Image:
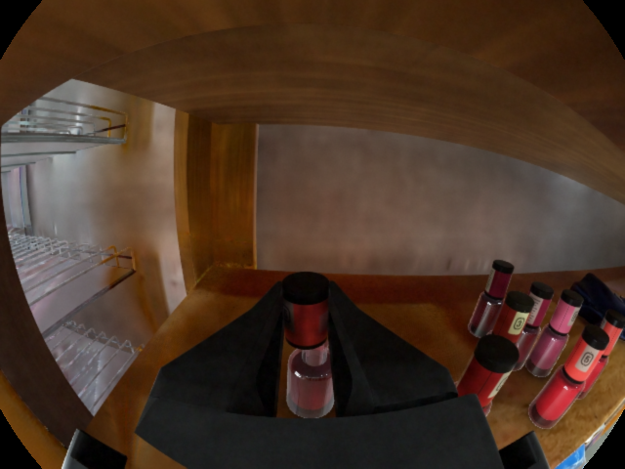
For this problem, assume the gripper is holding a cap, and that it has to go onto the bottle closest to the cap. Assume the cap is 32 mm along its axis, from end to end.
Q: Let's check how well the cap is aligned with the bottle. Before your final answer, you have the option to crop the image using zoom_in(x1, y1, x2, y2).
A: zoom_in(250, 250, 380, 380)
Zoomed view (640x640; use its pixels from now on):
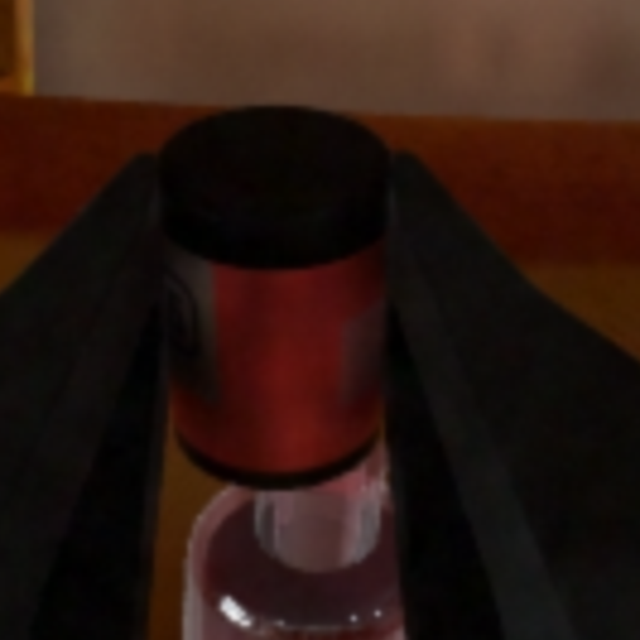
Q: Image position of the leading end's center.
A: [277, 419]
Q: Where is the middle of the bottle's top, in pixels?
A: [323, 452]
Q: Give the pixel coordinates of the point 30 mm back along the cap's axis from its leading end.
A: [274, 170]
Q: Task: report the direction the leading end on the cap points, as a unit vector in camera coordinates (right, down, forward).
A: [0.00, 0.95, 0.30]
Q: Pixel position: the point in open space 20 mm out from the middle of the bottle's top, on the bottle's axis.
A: [337, 295]
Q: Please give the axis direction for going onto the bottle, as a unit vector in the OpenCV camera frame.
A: [-0.06, 0.96, 0.28]
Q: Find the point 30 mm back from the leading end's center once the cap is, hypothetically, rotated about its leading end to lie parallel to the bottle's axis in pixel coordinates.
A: [292, 167]
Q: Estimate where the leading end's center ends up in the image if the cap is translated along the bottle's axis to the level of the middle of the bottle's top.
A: [276, 435]
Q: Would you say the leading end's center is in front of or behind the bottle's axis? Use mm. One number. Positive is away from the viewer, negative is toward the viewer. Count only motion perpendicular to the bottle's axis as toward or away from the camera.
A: +2
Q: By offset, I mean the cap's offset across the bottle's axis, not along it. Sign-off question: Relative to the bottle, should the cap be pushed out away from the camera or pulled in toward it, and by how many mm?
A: In toward the camera, 2 mm
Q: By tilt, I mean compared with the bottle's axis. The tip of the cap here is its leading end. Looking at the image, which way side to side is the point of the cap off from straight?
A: Right
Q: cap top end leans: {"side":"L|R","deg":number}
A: {"side":"L","deg":3}
